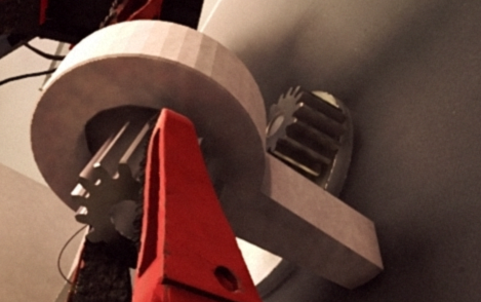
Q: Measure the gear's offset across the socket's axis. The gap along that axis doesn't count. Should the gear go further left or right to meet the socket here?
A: left
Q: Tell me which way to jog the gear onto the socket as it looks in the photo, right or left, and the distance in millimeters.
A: Left, 8 millimeters
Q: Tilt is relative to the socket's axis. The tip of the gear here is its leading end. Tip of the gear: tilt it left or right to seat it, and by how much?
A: Left by 9.0°
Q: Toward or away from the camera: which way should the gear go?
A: Away from the camera
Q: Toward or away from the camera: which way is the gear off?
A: Toward the camera
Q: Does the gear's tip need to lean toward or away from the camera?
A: It needs to lean toward the camera.
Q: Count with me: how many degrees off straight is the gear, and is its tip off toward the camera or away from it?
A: 2.4 degrees, away from the camera.
